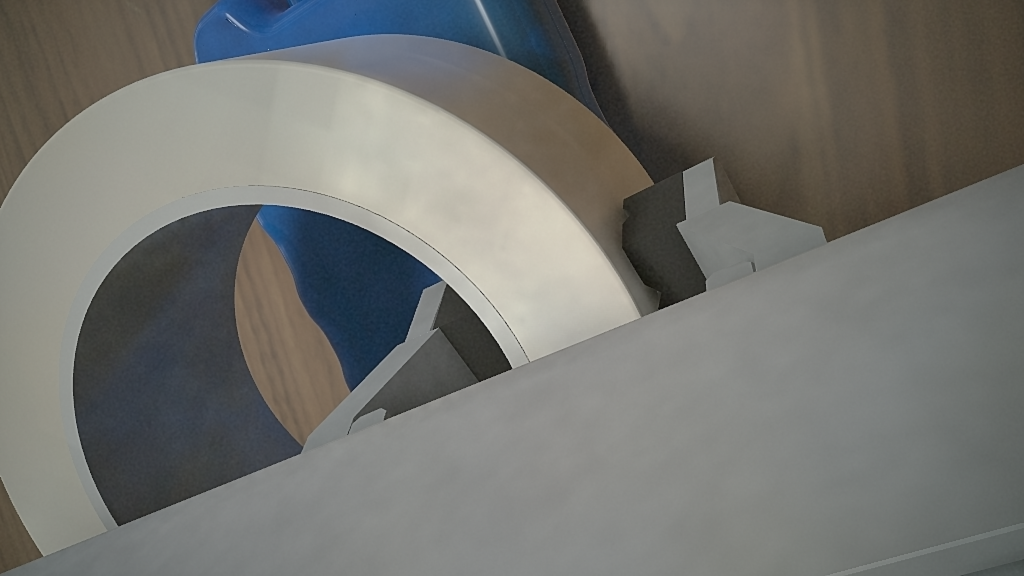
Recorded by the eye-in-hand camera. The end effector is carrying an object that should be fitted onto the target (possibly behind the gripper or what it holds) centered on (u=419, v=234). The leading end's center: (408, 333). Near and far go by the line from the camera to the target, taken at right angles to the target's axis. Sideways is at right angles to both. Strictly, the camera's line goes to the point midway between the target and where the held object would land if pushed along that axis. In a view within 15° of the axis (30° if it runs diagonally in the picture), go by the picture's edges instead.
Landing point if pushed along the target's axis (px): (456, 295)
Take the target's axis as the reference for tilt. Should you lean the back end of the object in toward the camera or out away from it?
away
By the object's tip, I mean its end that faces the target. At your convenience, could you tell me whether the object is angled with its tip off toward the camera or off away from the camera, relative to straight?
Away
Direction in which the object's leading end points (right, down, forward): [0.25, -0.32, 0.91]
